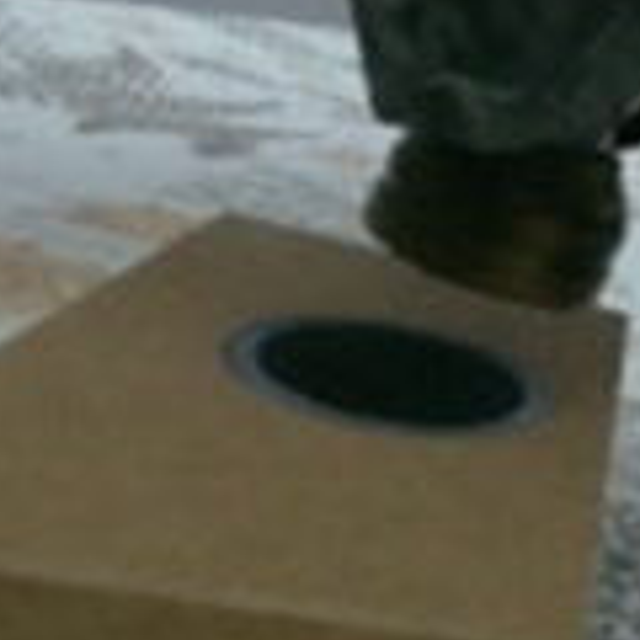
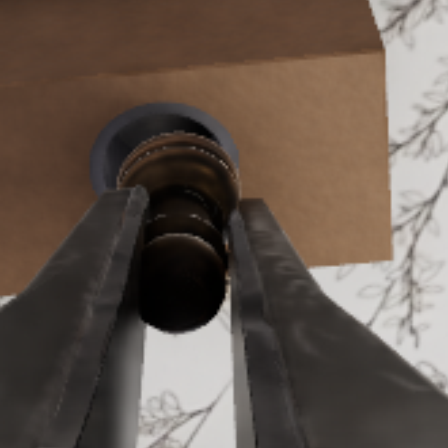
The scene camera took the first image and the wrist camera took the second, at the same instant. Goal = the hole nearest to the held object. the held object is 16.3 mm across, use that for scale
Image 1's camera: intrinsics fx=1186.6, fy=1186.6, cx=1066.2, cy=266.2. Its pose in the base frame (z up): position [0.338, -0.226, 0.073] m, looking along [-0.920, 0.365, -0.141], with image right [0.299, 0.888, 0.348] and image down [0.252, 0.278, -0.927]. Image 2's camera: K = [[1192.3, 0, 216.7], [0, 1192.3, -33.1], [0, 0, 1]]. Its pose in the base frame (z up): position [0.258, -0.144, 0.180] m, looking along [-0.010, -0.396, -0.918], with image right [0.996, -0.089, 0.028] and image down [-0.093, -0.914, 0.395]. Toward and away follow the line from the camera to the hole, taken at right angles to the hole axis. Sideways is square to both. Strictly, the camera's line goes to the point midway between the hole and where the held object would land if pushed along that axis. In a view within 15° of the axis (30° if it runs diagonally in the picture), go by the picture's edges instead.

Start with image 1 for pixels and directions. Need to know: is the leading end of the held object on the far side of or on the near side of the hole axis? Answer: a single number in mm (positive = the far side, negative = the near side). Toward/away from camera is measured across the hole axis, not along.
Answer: -2.7
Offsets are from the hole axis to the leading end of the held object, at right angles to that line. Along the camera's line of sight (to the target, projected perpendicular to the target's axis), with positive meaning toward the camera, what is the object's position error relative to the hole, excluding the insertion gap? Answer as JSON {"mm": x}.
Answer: {"mm": 2.7}
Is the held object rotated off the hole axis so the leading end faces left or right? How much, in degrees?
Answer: Left, 7.0°
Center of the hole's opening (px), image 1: (398, 373)
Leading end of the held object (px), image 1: (483, 259)
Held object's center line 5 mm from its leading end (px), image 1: (512, 195)
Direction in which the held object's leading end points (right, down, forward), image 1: [-0.46, 0.88, 0.10]
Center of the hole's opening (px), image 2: (164, 167)
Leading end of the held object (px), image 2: (178, 188)
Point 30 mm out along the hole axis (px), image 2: (161, 307)
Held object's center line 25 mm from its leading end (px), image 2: (177, 290)
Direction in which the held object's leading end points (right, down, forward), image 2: [-0.03, -0.28, 0.96]
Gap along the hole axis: 10.5 mm
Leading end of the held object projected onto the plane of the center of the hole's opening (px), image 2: (178, 145)
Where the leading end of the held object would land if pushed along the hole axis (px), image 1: (442, 395)
